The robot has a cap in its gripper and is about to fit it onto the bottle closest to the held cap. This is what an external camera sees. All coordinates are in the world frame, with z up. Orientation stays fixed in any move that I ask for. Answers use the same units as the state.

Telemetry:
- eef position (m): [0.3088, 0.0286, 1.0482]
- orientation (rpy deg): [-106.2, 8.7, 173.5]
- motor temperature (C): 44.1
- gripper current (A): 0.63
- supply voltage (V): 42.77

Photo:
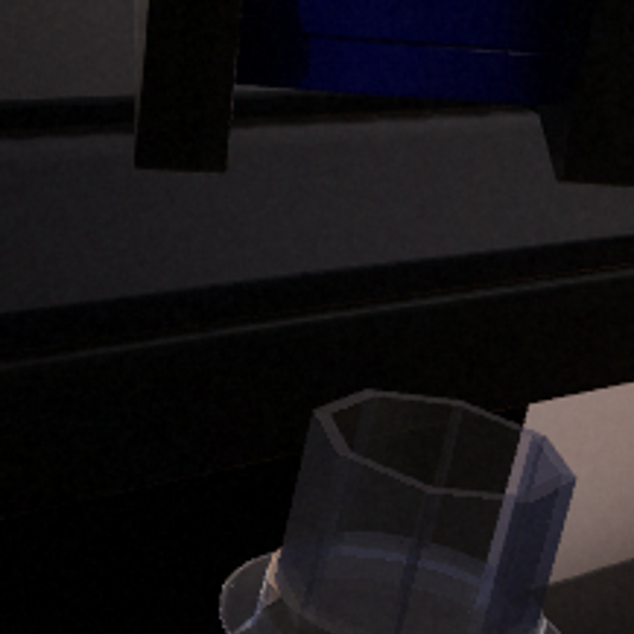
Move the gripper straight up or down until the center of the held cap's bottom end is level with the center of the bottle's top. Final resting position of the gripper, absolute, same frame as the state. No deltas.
[0.3088, 0.0286, 1.0191]
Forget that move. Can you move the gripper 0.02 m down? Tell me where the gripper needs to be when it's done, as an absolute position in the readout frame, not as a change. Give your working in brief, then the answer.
Now at [0.3088, 0.0286, 1.0482]
Move by [0.0000, 0.0000, -0.0200]
x: 0.3088 + 0.0000 = 0.3088
y: 0.0286 + 0.0000 = 0.0286
z: 1.0482 - 0.0200 = 1.0282
Final answer: [0.3088, 0.0286, 1.0282]
